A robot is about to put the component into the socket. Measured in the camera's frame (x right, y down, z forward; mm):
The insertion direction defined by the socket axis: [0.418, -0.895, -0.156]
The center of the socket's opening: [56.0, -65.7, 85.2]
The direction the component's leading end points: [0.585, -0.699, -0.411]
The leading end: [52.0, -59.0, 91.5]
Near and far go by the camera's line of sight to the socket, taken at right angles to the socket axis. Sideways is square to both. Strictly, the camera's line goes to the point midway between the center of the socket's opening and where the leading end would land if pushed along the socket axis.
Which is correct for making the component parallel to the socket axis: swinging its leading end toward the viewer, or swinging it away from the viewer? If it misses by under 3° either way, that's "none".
away
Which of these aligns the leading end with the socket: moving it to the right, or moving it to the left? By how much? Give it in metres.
right, 0.002 m
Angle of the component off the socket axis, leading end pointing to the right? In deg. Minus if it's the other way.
17
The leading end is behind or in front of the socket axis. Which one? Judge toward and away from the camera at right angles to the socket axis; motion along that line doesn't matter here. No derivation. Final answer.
behind
